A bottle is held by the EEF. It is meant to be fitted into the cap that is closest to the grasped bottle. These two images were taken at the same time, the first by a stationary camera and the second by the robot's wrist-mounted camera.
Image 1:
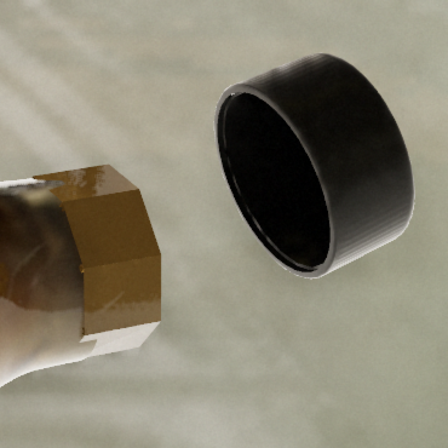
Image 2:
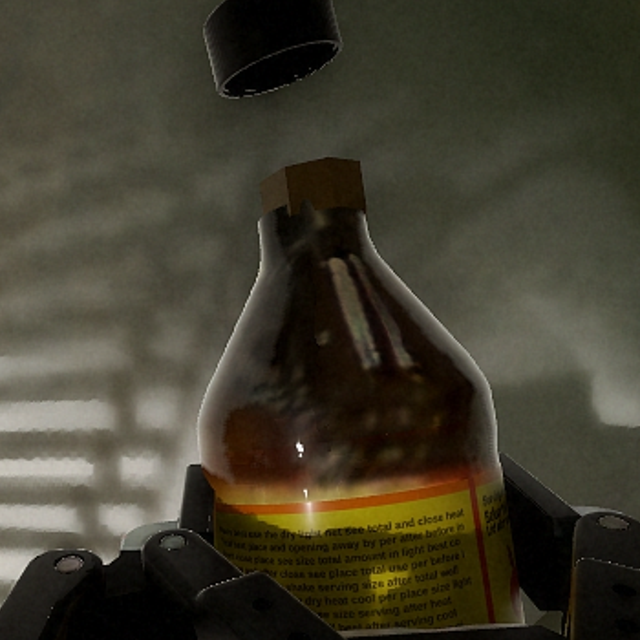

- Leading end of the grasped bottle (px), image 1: (125, 255)
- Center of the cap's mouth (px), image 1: (274, 183)
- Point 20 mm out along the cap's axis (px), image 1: (157, 235)
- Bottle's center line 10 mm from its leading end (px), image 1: (59, 266)
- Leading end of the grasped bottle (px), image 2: (310, 177)
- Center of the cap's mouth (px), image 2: (279, 70)
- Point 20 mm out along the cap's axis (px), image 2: (301, 154)
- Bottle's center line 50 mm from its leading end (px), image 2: (339, 378)
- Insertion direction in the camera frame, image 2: [-0.28, -0.95, -0.15]
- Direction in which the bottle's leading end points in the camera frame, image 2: [-0.14, -0.99, 0.03]
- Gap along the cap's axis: 25.9 mm
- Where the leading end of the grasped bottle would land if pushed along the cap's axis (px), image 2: (282, 69)
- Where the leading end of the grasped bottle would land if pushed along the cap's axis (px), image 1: (277, 187)

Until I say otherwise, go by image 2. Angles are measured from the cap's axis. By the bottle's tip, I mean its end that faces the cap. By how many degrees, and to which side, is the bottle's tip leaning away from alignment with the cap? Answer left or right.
6 degrees, right

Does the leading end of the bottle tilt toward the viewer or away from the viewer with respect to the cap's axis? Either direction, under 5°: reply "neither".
Away

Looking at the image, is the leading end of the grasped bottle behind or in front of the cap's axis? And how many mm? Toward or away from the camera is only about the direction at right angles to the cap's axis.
Behind, 0.4 mm

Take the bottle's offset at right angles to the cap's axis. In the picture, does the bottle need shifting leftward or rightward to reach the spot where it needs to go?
It needs shifting leftward.

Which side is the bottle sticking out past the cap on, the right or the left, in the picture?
right

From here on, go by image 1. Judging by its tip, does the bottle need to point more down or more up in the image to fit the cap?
up

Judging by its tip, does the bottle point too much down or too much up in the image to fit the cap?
down
